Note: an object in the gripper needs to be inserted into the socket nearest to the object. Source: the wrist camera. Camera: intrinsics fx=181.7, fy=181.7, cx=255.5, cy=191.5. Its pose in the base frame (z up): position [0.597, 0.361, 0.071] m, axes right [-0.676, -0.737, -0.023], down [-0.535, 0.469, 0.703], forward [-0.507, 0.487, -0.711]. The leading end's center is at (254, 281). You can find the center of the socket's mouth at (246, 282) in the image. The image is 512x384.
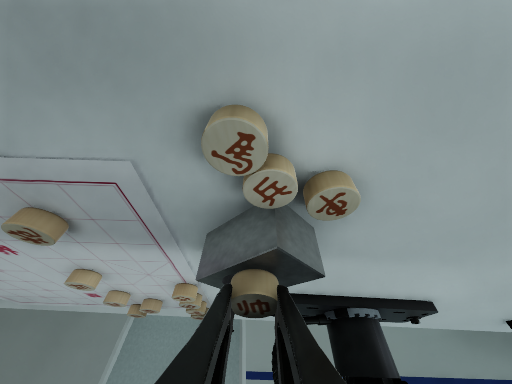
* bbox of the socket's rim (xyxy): [221, 272, 271, 290]
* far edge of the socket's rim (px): (246, 290)
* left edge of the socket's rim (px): (222, 281)
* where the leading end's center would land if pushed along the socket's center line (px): (254, 273)
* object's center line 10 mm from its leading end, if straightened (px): (254, 303)
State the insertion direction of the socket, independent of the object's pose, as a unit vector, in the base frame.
[0.00, 0.00, -1.00]
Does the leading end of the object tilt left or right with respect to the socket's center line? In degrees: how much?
0°
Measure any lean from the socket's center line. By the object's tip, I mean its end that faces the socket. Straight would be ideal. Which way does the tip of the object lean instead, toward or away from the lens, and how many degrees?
Away from the lens, 10°
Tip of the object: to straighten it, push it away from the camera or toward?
Toward
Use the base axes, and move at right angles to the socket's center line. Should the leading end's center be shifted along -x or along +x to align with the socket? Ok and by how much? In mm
6.6 mm -x
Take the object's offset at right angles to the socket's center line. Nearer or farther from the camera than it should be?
nearer
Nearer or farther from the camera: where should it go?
farther
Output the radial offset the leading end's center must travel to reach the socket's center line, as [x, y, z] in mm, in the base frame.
[-6.6, 12.8, 0.0]
